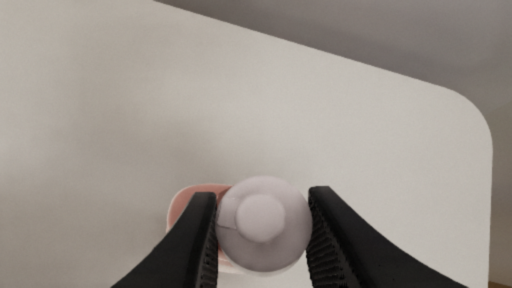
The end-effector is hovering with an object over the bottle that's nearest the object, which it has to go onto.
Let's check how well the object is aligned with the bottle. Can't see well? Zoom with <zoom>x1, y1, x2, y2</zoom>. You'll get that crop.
<zoom>200, 108, 380, 288</zoom>
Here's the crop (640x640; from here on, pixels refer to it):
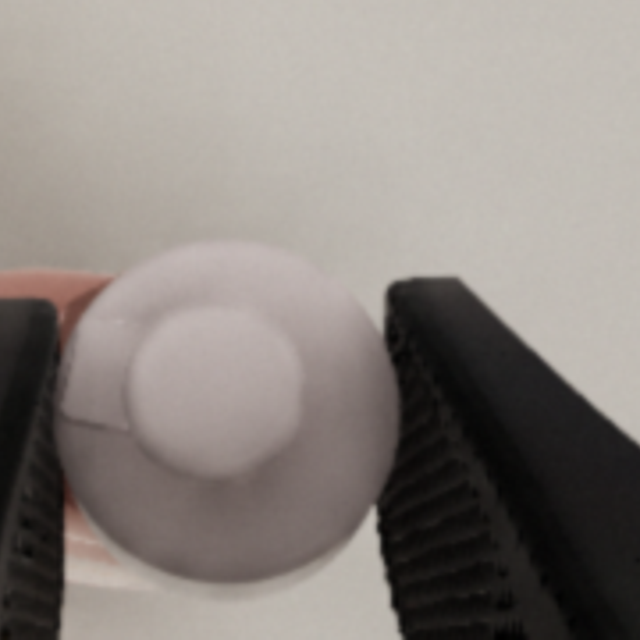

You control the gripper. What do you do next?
Swing the object's rear end 10° right and 5° toward the bottom of the picture, pivoting on its lower end. Shift the object 0.42 cm left and 0.63 cm toward the top of the picture. Then slide it straight on.

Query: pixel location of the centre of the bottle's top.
(162, 373)

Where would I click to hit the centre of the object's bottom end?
(224, 441)

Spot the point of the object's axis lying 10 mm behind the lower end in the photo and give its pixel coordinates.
(225, 414)

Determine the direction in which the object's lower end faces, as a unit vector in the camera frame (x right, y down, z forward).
[0.00, 0.39, 0.92]

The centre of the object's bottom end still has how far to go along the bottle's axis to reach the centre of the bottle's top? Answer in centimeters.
Can't tell exactly when looking along the axis: probably 0.40 to 1.80 cm. A side view would help.

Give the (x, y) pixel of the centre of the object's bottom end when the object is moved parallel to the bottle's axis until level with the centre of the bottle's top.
(210, 449)

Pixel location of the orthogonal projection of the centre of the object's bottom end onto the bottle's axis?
(173, 362)
